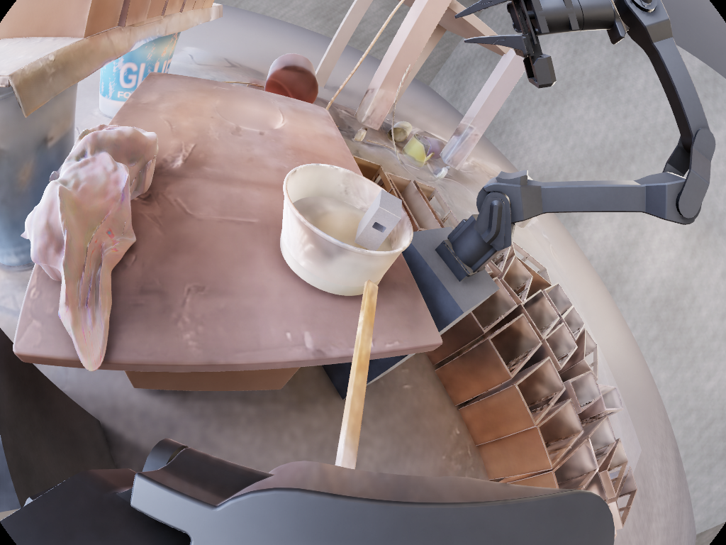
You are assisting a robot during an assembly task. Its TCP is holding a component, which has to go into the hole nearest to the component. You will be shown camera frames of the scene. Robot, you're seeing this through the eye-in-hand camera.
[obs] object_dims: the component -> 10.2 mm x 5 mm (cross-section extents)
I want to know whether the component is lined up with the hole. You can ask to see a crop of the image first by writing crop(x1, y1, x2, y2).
crop(310, 200, 450, 340)
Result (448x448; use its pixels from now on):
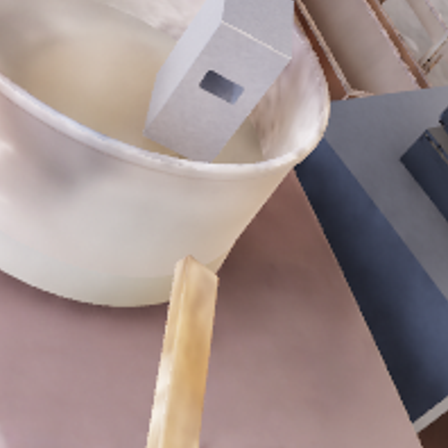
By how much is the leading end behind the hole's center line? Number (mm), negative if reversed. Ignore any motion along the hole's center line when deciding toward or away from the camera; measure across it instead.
0.0
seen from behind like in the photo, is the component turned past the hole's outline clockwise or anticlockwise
clockwise
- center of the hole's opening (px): (221, 87)
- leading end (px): (197, 269)
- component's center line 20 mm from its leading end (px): (188, 332)
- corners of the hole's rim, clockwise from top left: (209, 69), (245, 88), (233, 105), (197, 86)
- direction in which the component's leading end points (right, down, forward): [0.12, -0.67, 0.73]
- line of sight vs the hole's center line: 34.9°
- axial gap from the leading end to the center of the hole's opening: 74.9 mm
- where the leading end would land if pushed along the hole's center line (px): (222, 87)
